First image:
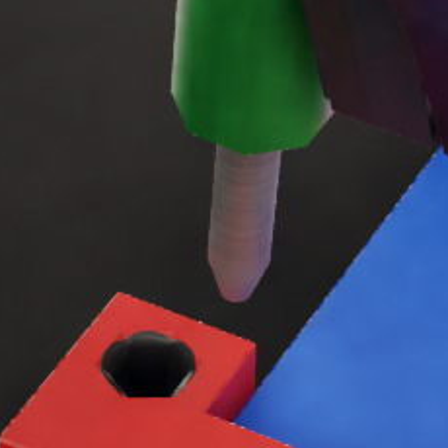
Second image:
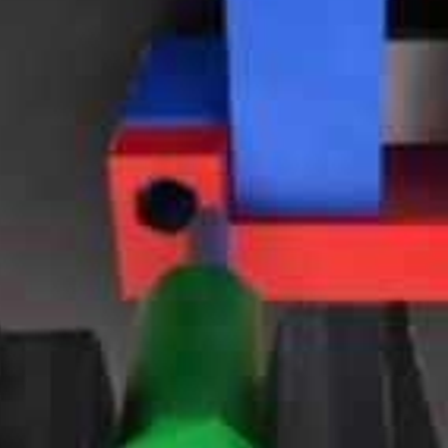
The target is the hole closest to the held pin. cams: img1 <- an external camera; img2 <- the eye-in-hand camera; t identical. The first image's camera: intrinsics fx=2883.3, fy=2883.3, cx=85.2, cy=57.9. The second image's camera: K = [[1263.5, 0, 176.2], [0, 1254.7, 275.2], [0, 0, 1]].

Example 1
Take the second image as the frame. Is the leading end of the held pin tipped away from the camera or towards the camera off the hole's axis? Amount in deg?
Away, 0.8 degrees

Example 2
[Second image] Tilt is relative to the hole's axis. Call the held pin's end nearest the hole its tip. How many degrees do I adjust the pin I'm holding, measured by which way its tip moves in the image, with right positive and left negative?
3.3°

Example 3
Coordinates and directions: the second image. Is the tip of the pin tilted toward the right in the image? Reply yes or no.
no

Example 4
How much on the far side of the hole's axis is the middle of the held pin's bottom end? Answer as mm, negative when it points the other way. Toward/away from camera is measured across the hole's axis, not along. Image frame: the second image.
-5.8

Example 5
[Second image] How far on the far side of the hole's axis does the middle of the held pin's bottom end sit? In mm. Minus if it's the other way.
-5.8
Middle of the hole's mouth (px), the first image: (149, 363)
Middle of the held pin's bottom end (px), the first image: (235, 293)
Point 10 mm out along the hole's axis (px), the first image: (148, 289)
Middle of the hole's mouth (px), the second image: (167, 205)
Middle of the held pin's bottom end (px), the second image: (210, 213)
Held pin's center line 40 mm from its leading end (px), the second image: (195, 393)
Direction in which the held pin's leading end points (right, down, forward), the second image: [0.06, -0.53, 0.85]
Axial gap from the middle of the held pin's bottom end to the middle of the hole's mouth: 9.7 mm
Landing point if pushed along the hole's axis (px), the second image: (217, 180)
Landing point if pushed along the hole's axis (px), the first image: (234, 365)

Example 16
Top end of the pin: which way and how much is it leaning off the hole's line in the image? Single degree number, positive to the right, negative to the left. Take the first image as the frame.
2.9°
